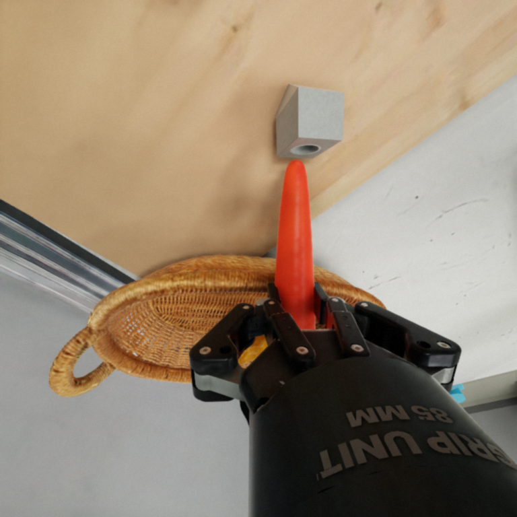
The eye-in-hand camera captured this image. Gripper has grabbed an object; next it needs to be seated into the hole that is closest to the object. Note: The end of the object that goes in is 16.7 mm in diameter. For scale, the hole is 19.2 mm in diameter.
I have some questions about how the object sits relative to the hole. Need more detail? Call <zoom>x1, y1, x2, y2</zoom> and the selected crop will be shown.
<zoom>250, 120, 360, 230</zoom>
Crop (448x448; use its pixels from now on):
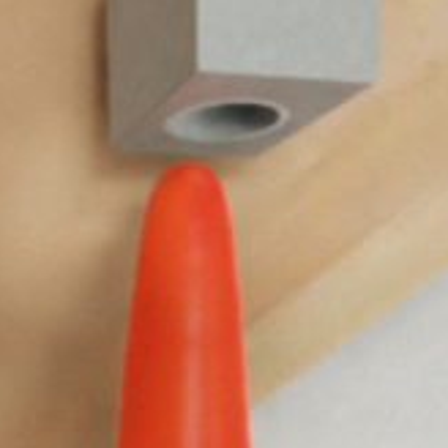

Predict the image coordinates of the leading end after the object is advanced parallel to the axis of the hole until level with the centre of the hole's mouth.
[186, 129]

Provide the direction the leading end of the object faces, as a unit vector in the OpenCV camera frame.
[-0.05, -0.96, -0.26]

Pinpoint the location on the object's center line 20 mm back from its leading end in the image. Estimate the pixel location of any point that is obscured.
[187, 272]

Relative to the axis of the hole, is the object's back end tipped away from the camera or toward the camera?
Away

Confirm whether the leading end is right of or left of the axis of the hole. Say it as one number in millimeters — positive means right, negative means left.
-7.3

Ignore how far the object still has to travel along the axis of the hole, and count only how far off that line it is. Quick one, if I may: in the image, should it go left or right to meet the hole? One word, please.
right

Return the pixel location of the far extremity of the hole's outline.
[225, 137]

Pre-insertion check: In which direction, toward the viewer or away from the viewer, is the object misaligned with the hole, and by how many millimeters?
Away from the viewer, 2.5 mm

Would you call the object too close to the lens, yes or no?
No

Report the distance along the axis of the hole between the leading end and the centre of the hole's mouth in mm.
5.8 mm

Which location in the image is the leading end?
[186, 162]
